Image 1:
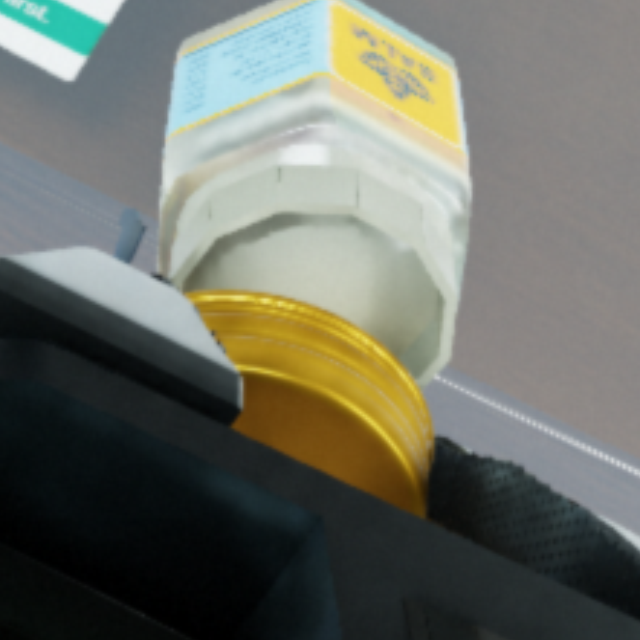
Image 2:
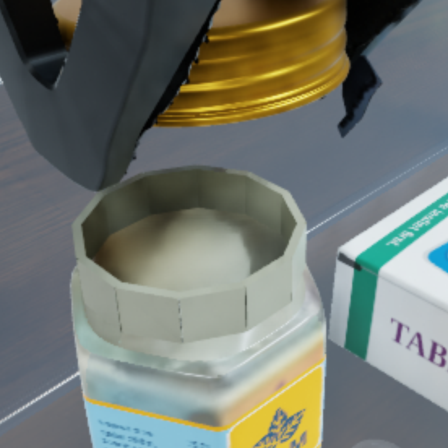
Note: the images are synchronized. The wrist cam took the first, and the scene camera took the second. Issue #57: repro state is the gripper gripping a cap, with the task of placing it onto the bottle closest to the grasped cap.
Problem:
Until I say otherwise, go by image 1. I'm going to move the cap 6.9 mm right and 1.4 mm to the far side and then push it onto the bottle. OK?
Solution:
No. Swing the cap's back end 5° right and 4° to the near side, pivoting on its leading end. Then make that move, and push it straight on.
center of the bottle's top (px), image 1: [310, 321]
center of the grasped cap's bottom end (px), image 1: [246, 429]
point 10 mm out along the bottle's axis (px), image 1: [309, 375]
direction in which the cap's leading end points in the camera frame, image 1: [0.15, -0.58, 0.80]
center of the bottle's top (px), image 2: [188, 223]
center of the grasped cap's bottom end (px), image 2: [204, 74]
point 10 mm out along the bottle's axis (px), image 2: [184, 166]
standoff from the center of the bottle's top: 21.3 mm
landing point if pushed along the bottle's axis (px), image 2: [211, 200]
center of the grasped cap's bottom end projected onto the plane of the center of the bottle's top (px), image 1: [252, 310]
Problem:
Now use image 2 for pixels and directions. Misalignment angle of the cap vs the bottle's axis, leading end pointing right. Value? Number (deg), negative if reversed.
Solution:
2
